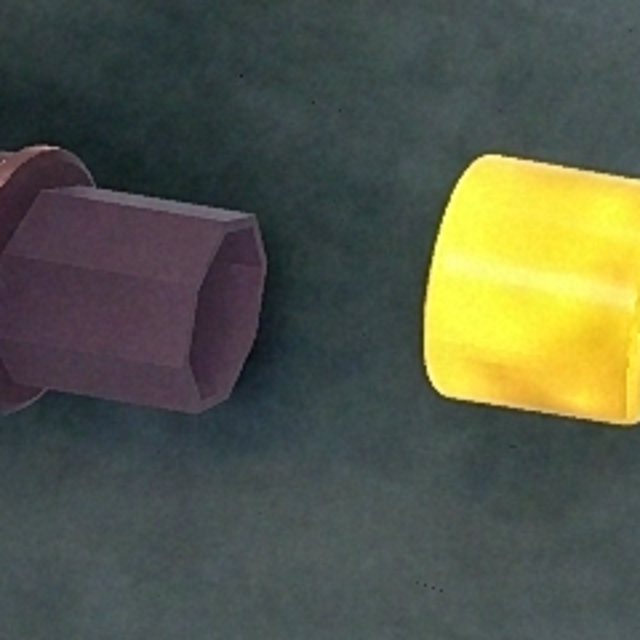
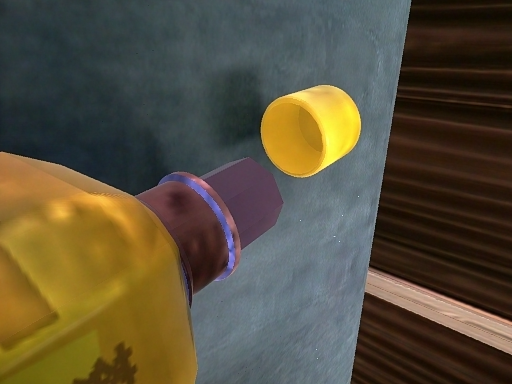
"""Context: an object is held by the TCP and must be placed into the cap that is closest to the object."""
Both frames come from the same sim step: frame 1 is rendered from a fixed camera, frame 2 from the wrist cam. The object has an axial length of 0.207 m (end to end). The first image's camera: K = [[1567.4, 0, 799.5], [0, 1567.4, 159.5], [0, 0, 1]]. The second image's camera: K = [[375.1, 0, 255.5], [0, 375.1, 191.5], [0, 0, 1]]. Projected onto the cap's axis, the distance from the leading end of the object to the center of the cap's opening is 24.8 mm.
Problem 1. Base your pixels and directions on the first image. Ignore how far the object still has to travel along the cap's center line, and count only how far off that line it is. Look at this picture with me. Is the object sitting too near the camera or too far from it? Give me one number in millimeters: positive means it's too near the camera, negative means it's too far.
+5.1 mm
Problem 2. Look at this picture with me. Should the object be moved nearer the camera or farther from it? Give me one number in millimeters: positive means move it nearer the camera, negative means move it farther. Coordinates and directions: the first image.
-5.1 mm
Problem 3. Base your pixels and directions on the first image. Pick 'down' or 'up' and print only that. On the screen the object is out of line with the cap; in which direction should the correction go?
up
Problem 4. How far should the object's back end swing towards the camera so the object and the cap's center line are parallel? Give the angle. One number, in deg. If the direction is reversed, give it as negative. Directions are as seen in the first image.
-1
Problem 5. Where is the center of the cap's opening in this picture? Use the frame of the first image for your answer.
[459, 272]
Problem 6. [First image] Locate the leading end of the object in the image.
[229, 312]
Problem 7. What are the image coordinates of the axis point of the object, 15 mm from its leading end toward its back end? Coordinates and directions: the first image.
[104, 292]
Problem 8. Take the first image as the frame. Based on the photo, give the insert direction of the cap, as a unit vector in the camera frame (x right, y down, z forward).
[0.99, 0.16, -0.05]
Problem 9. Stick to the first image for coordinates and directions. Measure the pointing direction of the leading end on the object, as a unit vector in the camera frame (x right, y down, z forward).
[0.99, 0.16, -0.02]
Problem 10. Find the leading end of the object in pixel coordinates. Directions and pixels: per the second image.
[252, 193]
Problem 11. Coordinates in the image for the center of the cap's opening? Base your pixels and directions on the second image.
[290, 139]
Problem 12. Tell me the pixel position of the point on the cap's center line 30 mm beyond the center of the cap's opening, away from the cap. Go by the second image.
[230, 166]
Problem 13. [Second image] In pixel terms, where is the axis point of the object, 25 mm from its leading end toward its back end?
[192, 228]
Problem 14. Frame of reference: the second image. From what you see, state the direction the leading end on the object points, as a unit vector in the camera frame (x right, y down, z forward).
[0.64, -0.38, 0.67]
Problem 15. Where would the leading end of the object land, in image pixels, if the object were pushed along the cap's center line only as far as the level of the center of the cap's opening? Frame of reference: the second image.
[298, 167]
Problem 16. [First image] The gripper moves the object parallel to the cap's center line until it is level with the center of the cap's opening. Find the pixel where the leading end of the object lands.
[434, 347]
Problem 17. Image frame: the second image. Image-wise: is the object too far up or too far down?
Too far down
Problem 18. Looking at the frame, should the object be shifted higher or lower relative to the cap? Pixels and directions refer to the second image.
Higher
